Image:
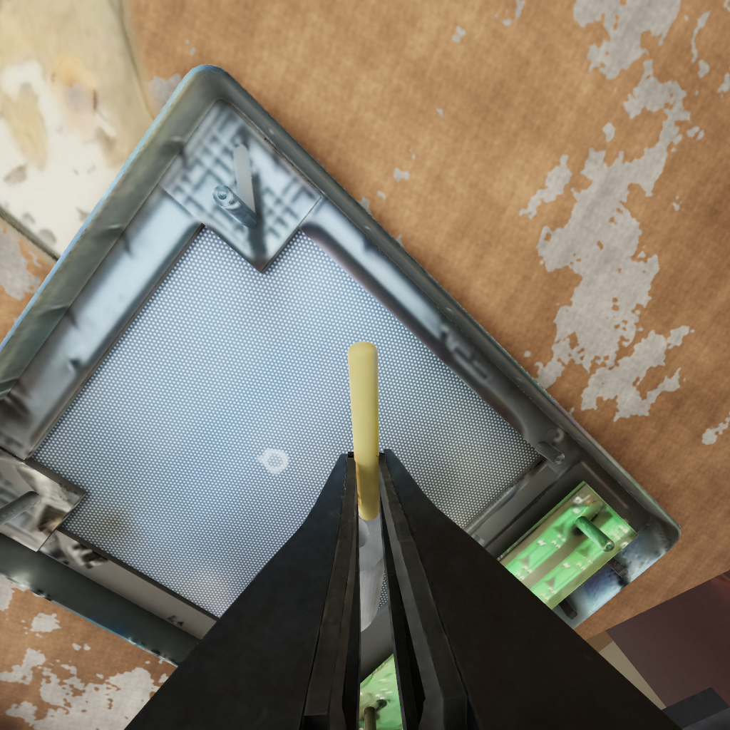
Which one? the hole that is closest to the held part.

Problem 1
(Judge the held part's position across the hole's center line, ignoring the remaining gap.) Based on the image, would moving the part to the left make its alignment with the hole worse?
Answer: No
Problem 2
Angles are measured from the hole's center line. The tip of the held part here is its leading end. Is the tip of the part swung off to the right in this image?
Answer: Yes.
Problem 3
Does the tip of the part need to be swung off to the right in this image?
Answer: No.
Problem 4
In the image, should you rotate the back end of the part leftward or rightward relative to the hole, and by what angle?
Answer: Rightward, 5°
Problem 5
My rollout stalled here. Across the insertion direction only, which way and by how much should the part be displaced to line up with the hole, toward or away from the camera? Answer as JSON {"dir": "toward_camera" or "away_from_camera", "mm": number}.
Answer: {"dir": "away_from_camera", "mm": 2.6}
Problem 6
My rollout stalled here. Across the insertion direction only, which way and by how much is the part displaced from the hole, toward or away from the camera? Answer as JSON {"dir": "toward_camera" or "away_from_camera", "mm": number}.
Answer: {"dir": "toward_camera", "mm": 2.6}
